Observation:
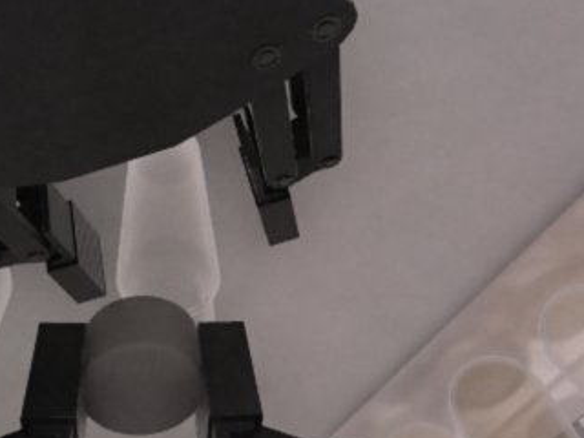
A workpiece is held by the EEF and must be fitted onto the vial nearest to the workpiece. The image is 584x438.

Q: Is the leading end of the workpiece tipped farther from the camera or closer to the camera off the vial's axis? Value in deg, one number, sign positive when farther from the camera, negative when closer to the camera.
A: -4

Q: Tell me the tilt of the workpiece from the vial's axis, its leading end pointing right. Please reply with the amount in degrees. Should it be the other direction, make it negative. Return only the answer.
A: -1

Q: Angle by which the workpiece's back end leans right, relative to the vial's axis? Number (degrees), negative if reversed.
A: 1

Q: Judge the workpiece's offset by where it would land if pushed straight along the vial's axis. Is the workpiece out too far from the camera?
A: Yes

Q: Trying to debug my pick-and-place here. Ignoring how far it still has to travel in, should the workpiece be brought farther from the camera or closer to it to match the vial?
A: Closer

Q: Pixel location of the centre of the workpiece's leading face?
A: x=141, y=339

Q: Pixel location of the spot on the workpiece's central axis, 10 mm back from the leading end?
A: x=140, y=382

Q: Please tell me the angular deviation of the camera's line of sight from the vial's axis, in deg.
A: 38 degrees

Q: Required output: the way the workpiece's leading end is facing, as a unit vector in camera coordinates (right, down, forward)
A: [-0.05, -0.45, 0.89]

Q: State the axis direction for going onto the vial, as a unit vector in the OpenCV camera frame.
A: [-0.04, -0.39, 0.92]

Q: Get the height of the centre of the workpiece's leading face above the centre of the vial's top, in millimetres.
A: 1.9 mm

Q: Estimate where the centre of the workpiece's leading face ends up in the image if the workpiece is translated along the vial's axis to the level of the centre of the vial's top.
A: x=141, y=332
